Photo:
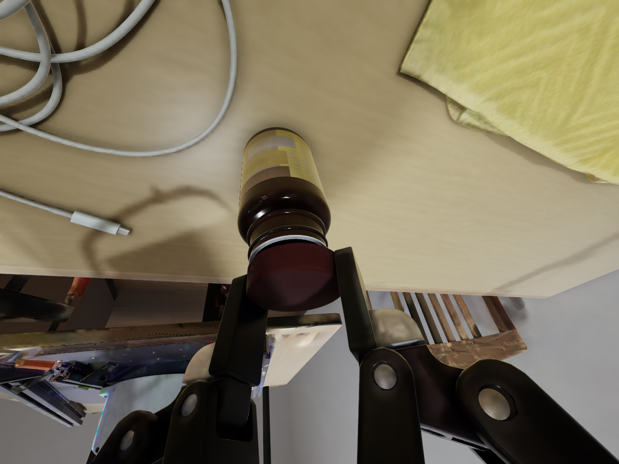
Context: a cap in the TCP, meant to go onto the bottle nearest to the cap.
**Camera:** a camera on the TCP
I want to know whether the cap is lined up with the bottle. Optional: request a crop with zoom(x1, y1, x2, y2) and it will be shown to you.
zoom(200, 170, 380, 350)
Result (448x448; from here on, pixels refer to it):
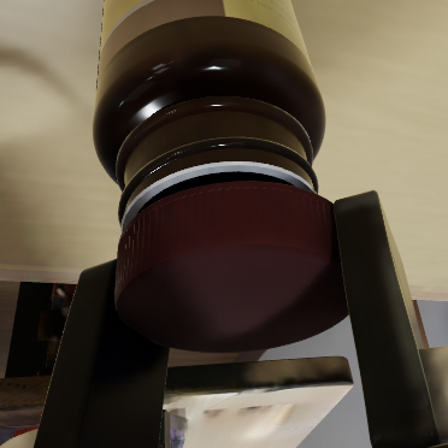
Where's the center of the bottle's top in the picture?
(224,229)
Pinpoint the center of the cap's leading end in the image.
(238,251)
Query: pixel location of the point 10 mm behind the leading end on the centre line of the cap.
(241,304)
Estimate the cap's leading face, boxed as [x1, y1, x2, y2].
[118, 180, 352, 303]
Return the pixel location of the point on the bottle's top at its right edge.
(323,215)
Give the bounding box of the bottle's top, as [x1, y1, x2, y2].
[120, 164, 321, 279]
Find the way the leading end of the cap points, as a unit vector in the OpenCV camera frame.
[-0.09, -0.76, 0.65]
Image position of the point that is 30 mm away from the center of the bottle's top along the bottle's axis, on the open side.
(246,408)
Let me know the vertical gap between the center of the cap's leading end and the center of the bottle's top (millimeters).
3.1 mm
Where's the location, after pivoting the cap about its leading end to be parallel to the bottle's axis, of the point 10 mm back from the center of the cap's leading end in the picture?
(245,303)
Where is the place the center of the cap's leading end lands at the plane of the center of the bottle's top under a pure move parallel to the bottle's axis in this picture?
(236,236)
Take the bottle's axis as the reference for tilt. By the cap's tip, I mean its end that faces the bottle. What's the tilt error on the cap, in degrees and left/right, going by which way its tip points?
3.9° right
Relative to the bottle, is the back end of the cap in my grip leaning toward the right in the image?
No
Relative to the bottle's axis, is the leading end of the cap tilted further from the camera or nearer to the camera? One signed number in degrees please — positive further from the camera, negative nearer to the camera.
-0.4
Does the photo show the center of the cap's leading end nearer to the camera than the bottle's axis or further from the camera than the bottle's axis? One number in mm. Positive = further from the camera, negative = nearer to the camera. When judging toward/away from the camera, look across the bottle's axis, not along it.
+3.0
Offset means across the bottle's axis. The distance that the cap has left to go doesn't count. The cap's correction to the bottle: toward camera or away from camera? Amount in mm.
Toward camera, 3.0 mm.
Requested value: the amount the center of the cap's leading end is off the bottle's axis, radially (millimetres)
3.6 mm
